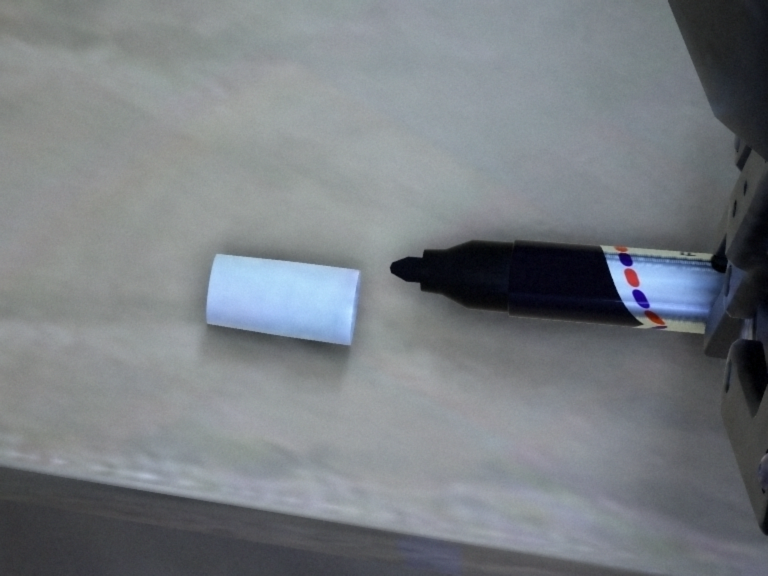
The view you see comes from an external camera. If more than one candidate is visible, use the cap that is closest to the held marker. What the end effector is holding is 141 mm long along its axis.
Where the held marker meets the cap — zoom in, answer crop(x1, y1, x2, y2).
crop(310, 120, 610, 420)
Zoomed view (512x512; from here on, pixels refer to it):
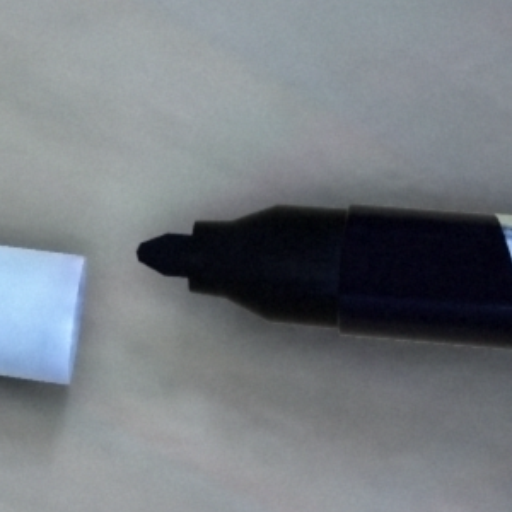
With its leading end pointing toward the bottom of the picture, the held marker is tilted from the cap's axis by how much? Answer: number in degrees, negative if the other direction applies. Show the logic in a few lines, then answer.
Leading end at [135, 251]
30 mm back along its center line: [406, 274]
If it were straight, that would be at [405, 287]
The difference has a component of 13.1 px toward the top of the picture
At about 9.08 px/mm, that's 13.1 / 9.08 = 1.4 mm
Its rear end leans asin(1.4 / 30) = 3° that way, so its leading end points toward the bottom of the picture
=> 3
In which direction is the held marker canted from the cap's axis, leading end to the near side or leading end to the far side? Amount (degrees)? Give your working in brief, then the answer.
If it were straight, the held marker would be seen about 88° from end-on
It's seen about 83° from end-on
Its rear end leans 88 - 83 = 5° to the near side, so its leading end points to the far side
=> 5° to the far side
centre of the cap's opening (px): [77, 320]
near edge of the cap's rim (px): [73, 320]
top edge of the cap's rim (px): [85, 257]
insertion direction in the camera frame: [-0.99, -0.13, 0.04]
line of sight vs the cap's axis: 87°
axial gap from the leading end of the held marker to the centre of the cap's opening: 5.5 mm
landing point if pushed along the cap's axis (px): [86, 245]
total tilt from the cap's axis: 5°
